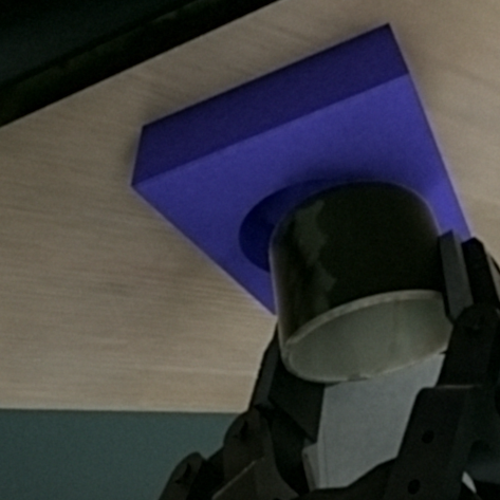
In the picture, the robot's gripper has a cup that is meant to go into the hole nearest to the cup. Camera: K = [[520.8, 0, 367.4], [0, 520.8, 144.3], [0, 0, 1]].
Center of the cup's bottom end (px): [350, 224]
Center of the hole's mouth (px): [320, 233]
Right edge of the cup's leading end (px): [420, 209]
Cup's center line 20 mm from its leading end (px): [361, 273]
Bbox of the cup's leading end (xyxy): [276, 176, 420, 264]
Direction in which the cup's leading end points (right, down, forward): [-0.21, -0.71, 0.67]
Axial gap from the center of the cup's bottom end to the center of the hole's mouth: 10 mm
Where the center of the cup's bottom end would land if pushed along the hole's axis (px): [345, 203]
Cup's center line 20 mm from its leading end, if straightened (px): [359, 272]

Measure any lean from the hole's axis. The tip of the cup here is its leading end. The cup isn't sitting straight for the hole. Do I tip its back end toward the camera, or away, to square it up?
Toward

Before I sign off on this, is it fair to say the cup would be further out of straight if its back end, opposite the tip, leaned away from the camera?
Yes

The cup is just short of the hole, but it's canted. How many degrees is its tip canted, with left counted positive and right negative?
+2°

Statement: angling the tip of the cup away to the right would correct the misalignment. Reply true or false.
true

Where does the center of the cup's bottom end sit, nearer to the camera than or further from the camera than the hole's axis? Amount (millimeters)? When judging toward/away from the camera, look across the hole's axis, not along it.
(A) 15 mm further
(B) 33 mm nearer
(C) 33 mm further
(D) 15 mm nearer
D
